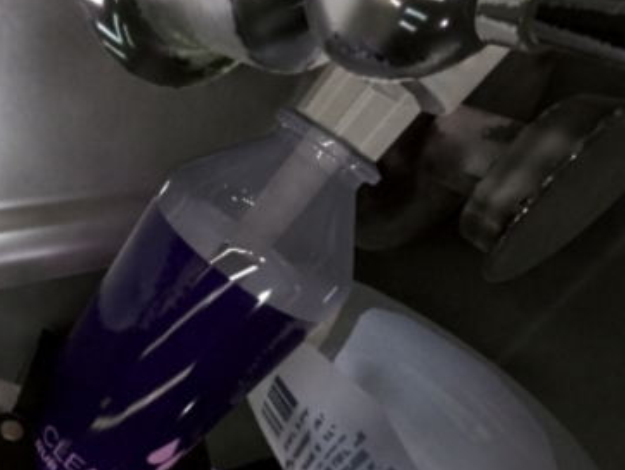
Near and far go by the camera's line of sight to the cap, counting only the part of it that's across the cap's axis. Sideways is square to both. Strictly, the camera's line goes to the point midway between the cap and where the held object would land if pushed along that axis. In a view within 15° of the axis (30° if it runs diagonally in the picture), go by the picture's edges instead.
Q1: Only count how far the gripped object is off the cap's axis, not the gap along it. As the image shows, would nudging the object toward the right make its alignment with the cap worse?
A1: No
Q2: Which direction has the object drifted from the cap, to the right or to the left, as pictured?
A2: It has drifted to the left.
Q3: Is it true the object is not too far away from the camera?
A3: No
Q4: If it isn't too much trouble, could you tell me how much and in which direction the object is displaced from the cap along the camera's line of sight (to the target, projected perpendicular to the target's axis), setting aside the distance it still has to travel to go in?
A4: 2.0 mm away from the camera
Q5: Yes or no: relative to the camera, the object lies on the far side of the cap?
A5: Yes
